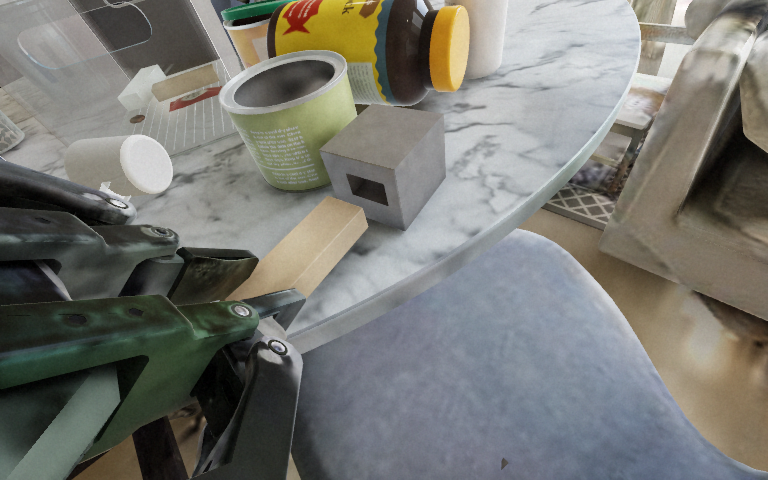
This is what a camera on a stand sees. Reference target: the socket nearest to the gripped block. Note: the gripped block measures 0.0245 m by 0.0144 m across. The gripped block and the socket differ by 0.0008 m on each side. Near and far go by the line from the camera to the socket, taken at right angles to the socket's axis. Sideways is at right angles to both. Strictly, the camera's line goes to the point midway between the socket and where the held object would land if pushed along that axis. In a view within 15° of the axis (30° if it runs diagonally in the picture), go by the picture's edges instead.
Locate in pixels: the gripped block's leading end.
[348, 210]
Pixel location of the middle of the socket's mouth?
[367, 189]
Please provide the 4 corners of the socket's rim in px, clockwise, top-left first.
[345, 172], [383, 184], [388, 206], [352, 194]
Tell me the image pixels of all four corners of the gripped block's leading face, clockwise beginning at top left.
[327, 194], [363, 207], [369, 227], [335, 213]
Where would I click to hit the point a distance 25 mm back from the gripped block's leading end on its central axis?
[317, 242]
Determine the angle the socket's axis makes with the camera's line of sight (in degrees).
57
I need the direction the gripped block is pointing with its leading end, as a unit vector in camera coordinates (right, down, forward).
[0.55, -0.68, 0.48]
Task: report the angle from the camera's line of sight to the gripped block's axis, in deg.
62
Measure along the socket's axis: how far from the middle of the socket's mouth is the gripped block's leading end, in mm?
16.9 mm
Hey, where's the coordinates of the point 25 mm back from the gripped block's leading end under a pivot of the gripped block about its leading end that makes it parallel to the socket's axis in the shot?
[318, 243]
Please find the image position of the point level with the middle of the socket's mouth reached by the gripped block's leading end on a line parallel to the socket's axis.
[366, 191]
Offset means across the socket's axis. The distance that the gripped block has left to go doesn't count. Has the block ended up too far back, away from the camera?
Yes
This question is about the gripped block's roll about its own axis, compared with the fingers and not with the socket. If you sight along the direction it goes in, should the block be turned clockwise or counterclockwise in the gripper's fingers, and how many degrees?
Clockwise, 20 degrees
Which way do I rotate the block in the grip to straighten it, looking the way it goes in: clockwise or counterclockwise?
clockwise
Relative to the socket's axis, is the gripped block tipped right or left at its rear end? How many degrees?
1 degree left
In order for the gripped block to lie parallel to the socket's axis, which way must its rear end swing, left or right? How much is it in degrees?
1 degree right
